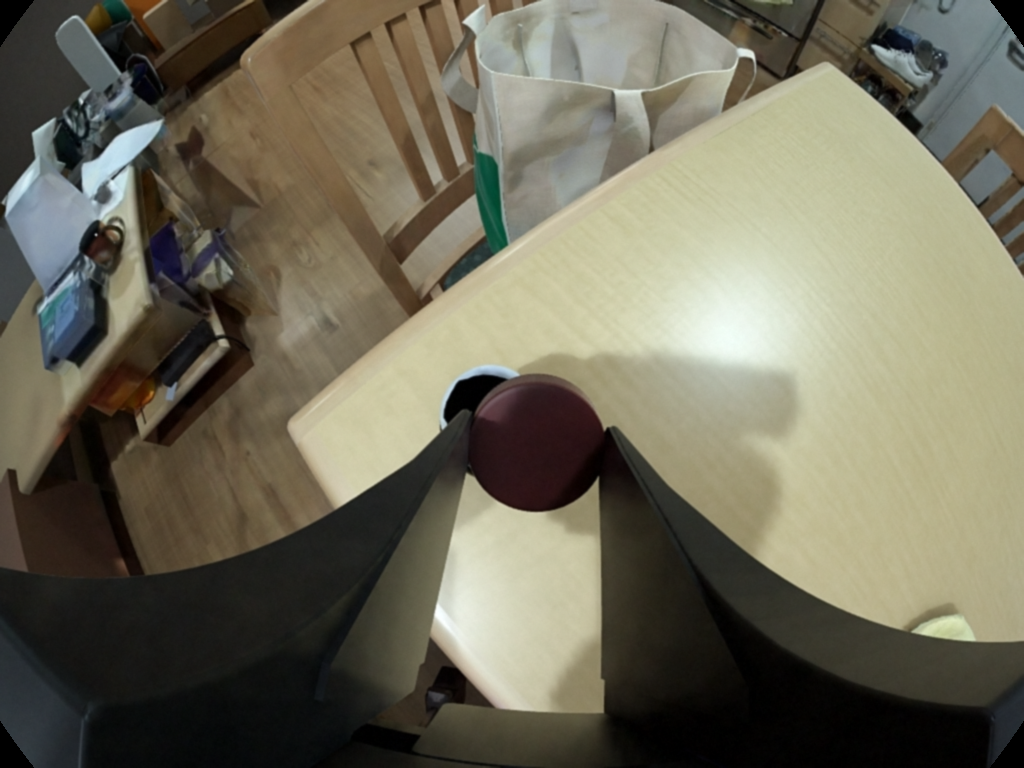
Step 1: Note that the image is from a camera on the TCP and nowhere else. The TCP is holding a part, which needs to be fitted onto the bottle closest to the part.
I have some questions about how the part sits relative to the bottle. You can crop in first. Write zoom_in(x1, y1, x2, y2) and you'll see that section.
zoom_in(310, 290, 660, 640)
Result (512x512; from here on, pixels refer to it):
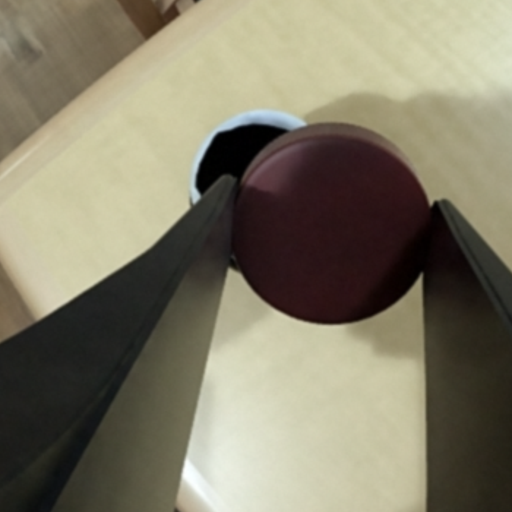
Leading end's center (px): [331, 217]
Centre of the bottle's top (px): [261, 180]
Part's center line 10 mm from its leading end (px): [331, 234]
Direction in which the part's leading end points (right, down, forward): [0.05, -0.21, 0.98]
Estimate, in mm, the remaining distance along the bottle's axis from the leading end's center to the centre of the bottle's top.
Hard to tell when looking along the axis: probably 13 to 29 mm. A look from the side would settle it.
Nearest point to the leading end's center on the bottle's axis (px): [252, 164]
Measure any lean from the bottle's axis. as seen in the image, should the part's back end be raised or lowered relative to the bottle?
it should be raised.
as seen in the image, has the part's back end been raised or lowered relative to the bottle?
it's been lowered.
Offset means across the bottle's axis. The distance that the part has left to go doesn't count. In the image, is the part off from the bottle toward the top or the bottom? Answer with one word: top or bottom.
bottom
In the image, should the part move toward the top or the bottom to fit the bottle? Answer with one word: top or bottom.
top
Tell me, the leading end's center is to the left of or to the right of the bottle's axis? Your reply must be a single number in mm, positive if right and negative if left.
16.7
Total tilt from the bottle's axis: 27°
